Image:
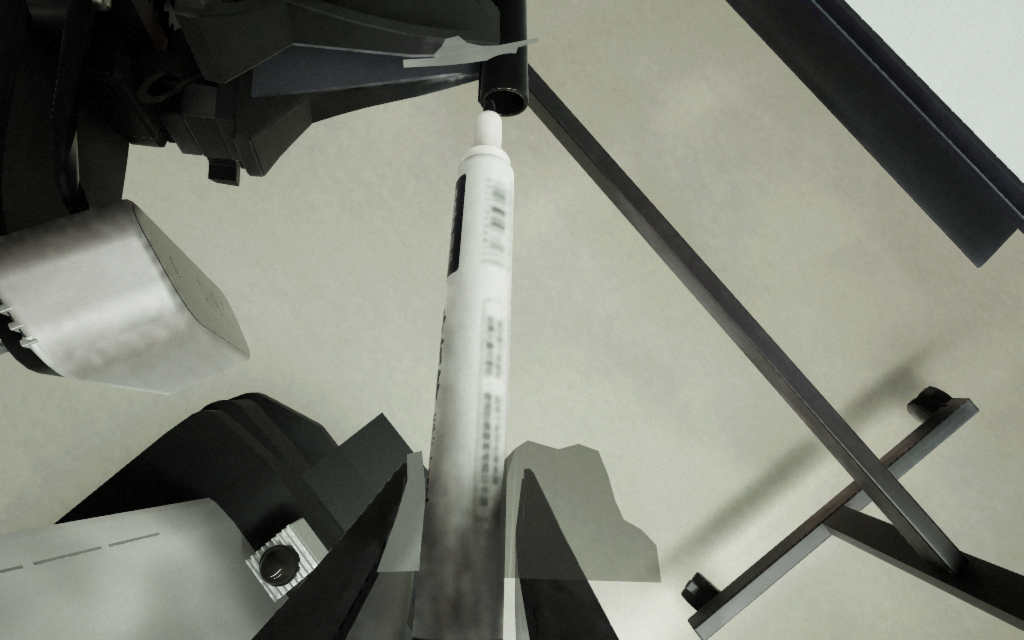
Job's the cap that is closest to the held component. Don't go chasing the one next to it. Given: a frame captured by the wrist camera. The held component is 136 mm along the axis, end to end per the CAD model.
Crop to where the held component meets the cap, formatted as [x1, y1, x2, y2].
[410, 60, 600, 250]
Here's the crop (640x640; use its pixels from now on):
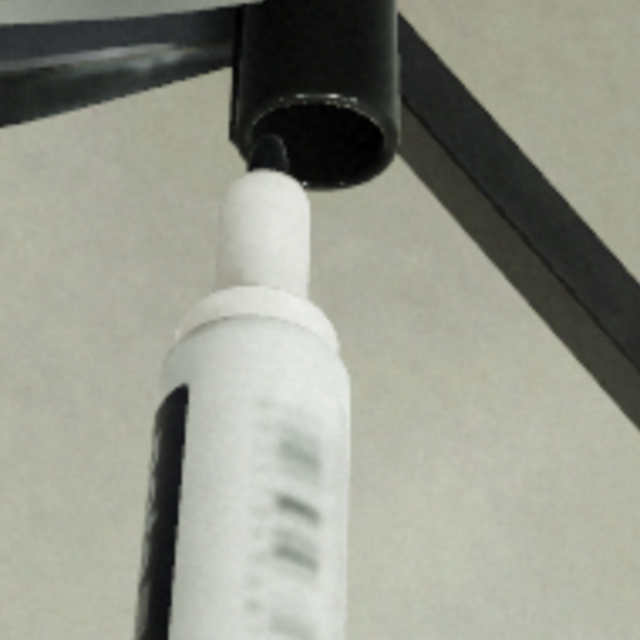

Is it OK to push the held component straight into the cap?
Not yet. Tilt the held component's back end 15.4° away from the camera, pivoting on its leading end. Shift the held component 4.1 mm right and 4.4 mm away from the camera. Then guide it straight in.
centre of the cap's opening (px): (316, 146)
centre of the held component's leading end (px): (269, 138)
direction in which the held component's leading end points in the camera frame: [0.02, -0.90, 0.44]
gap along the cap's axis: 2.3 mm
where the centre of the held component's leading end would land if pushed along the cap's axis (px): (270, 113)
